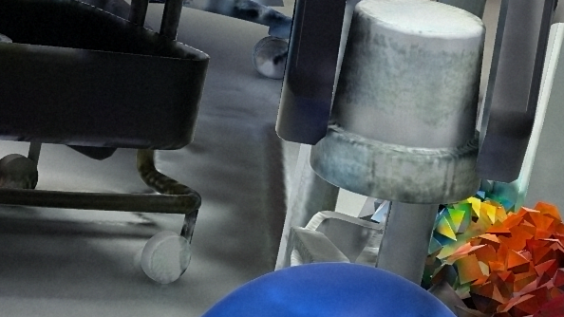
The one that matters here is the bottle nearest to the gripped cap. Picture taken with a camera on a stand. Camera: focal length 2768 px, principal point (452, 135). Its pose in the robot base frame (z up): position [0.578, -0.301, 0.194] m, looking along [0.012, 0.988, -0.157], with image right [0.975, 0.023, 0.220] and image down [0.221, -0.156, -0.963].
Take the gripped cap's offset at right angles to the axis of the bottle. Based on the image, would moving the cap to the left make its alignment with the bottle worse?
No

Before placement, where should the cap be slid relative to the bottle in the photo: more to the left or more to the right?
It should be slid more to the left.
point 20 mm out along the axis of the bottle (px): (394, 141)

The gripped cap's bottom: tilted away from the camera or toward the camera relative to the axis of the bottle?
away
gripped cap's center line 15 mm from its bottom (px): (410, 78)

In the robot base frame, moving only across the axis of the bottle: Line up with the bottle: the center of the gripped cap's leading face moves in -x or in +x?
-x
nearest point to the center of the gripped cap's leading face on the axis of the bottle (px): (388, 168)

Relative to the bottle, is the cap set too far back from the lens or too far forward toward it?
Too far forward toward the lens, 5 mm.

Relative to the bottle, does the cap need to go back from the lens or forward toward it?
Back from the lens, 5 mm.

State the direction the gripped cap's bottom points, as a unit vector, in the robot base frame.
[0.06, 0.14, -0.99]

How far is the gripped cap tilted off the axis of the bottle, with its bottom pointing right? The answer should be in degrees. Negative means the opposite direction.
3

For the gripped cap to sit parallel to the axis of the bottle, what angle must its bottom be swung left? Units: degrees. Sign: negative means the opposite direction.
3
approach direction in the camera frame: [-0.22, 0.96, 0.16]
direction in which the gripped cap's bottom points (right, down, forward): [-0.16, 0.94, 0.29]

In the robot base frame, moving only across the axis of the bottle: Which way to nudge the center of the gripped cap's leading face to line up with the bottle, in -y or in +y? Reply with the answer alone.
+y
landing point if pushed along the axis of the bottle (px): (371, 278)
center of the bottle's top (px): (365, 270)
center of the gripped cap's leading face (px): (394, 175)
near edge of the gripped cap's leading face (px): (389, 202)
